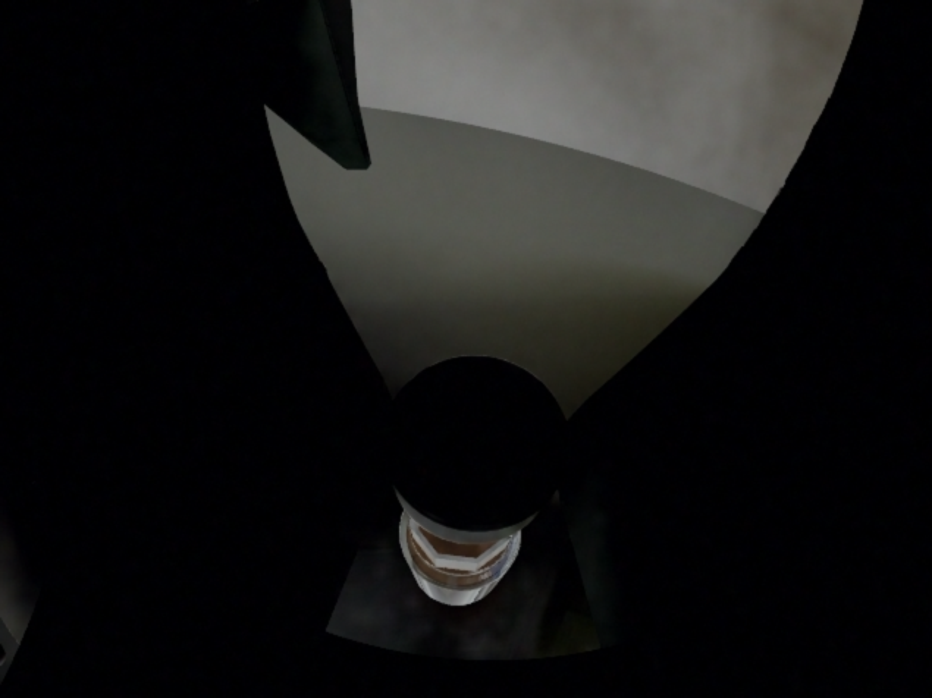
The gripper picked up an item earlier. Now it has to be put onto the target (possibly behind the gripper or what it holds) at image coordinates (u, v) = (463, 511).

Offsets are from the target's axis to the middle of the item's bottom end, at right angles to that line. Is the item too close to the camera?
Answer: No.

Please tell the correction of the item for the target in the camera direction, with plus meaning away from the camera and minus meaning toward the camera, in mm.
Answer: -2.1 mm

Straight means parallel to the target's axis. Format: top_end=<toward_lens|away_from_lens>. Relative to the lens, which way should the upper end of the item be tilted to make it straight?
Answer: top_end=away_from_lens

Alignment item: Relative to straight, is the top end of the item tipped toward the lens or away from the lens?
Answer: The top end is tipped 5° toward the lens.

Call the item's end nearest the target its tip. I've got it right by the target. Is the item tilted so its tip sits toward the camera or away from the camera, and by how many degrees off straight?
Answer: Tip away from the camera, 5°
